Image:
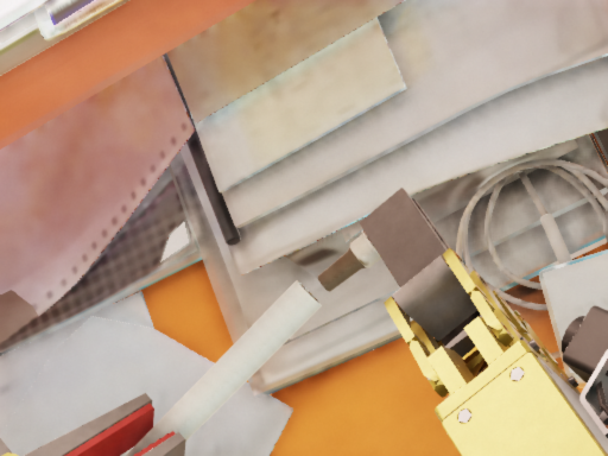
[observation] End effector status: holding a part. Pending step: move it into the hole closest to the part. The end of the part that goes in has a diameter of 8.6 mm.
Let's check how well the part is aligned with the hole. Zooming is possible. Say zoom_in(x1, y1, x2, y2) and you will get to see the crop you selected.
zoom_in(280, 220, 400, 340)
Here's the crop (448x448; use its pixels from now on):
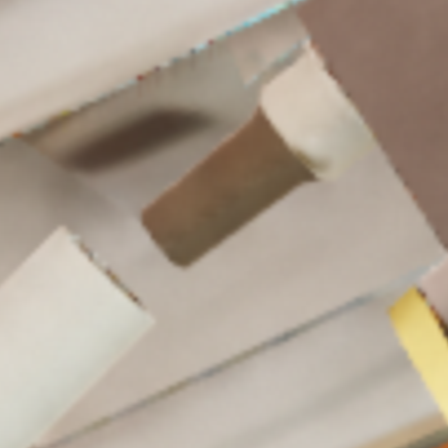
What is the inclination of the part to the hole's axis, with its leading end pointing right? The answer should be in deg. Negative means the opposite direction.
-7
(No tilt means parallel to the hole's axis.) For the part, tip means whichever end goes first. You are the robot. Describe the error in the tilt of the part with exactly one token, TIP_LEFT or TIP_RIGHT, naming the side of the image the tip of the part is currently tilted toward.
TIP_LEFT
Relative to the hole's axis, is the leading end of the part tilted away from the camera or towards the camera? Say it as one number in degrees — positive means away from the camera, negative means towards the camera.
+5
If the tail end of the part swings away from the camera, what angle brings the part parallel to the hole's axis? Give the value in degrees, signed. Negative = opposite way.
+5
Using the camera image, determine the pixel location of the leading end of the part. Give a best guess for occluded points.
(160, 242)
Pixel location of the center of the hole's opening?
(108, 273)
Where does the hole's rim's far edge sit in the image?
(110, 271)
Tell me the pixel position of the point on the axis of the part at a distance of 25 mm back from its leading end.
(335, 104)
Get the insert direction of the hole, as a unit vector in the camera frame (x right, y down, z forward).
[-0.70, 0.71, 0.03]
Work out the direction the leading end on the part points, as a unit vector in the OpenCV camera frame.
[-0.78, 0.62, 0.12]
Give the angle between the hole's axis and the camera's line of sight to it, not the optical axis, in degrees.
87°
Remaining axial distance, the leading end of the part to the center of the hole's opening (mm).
6.4 mm
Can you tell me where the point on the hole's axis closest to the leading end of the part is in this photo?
(148, 232)
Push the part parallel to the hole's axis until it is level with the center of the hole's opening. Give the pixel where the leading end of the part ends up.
(119, 283)
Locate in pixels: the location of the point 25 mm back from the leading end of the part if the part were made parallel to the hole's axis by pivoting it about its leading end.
(317, 83)
